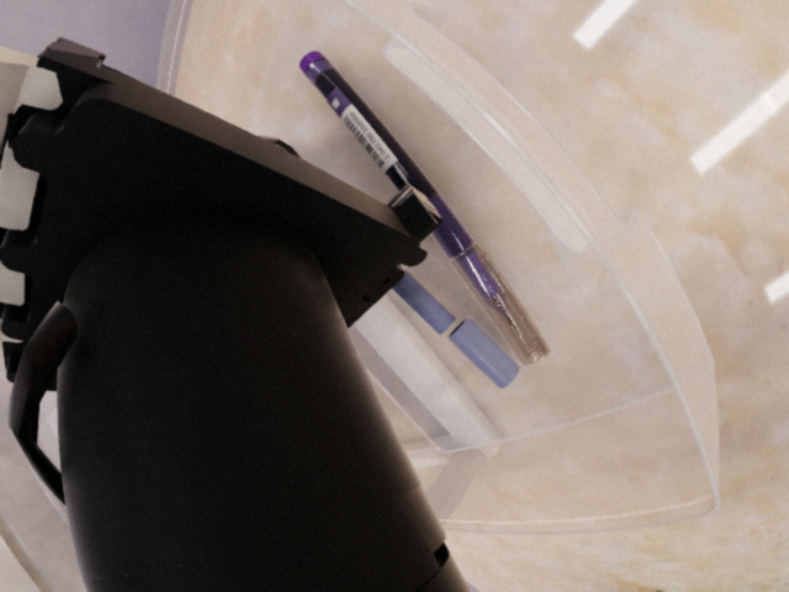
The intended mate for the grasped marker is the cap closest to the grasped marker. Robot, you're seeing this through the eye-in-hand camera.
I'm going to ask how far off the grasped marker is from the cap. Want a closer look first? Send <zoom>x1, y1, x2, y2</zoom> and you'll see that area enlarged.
<zoom>350, 250, 480, 380</zoom>
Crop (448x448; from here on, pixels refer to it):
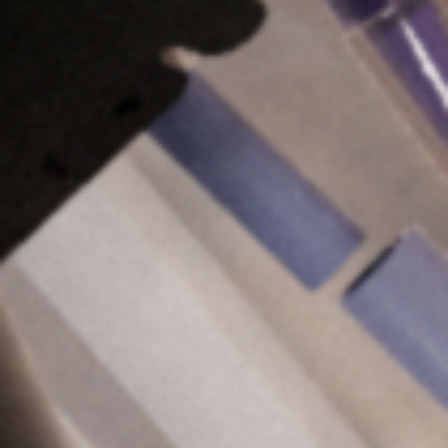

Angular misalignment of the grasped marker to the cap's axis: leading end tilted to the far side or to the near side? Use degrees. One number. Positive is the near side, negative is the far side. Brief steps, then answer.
If it were straight, the grasped marker would be seen about 87° from end-on
It's seen about 86° from end-on
Its rear end leans 87 - 86 = 1° to the near side, so its leading end points to the far side
So: -1

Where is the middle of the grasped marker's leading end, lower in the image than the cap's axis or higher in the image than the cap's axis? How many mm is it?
2.4 mm lower
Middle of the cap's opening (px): [372, 266]
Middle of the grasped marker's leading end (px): [339, 264]
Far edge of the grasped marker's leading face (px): [338, 262]
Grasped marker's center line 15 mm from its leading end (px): [244, 171]
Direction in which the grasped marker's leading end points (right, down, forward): [0.71, 0.69, -0.10]
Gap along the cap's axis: 2.9 mm
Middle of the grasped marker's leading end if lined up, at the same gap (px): [353, 248]
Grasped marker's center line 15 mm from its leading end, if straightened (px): [244, 171]
